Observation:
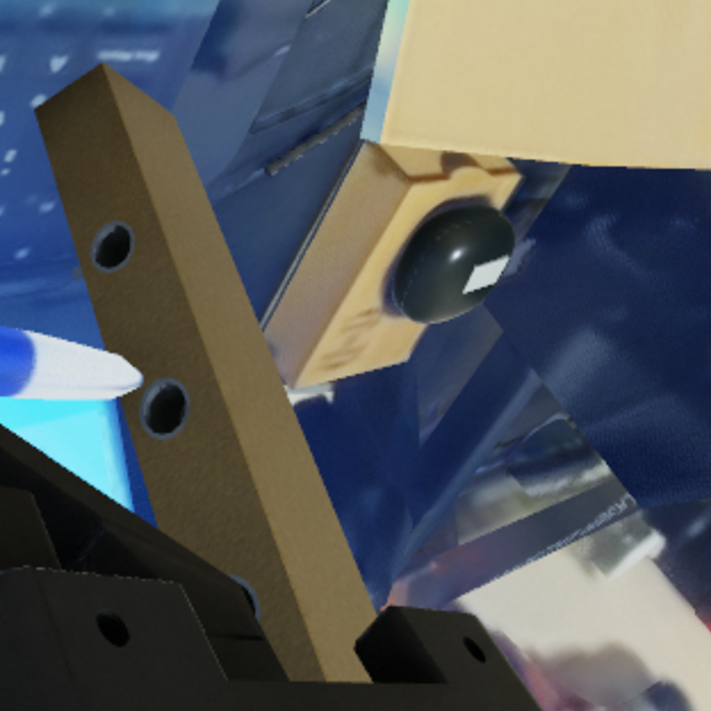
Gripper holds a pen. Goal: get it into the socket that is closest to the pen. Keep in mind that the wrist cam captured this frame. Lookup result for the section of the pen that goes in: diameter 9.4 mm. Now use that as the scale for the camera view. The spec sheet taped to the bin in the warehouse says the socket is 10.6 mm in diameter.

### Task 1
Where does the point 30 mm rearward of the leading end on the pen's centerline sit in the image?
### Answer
(32, 365)

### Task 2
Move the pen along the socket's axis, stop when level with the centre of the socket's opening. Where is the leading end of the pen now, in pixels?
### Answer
(177, 394)

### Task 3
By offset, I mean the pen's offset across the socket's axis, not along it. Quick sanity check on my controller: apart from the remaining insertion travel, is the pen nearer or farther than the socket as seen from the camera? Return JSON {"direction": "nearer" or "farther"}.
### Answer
{"direction": "nearer"}

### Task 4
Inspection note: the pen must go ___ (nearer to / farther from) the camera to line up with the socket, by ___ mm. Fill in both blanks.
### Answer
Farther from, 2 mm

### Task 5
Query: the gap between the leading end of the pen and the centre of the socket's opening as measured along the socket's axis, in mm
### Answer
16 mm

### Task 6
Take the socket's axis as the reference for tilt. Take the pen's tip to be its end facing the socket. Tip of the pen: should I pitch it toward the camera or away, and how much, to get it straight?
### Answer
Away, 4°

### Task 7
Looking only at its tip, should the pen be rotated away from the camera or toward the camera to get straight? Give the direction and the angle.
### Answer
Away from the camera, 4°

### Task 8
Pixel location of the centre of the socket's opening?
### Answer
(164, 408)

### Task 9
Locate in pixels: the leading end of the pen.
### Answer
(137, 379)

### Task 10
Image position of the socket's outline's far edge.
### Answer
(145, 401)

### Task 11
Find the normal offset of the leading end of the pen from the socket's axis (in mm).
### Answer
4 mm
